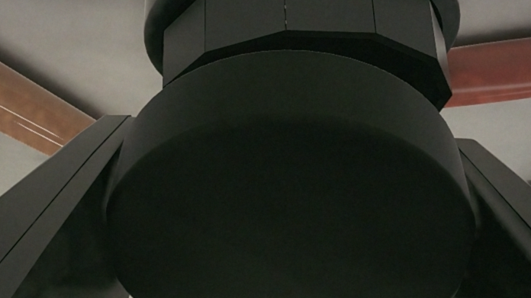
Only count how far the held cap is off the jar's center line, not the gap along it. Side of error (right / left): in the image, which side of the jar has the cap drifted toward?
Left
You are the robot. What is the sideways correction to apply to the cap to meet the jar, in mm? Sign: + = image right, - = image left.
+3 mm
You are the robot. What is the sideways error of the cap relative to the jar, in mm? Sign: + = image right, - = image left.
-3 mm
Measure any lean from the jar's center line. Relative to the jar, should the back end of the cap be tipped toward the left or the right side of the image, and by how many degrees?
Toward the right side, 2 degrees
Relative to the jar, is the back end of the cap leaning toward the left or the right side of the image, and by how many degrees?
Toward the left side, 2 degrees
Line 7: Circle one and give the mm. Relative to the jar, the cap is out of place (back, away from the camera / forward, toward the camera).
Back, away from the camera, 2 mm
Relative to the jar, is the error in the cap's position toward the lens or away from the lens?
Away from the lens
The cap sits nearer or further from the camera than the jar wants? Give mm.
Further, 2 mm.
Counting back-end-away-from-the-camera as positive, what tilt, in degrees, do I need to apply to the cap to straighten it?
23 degrees
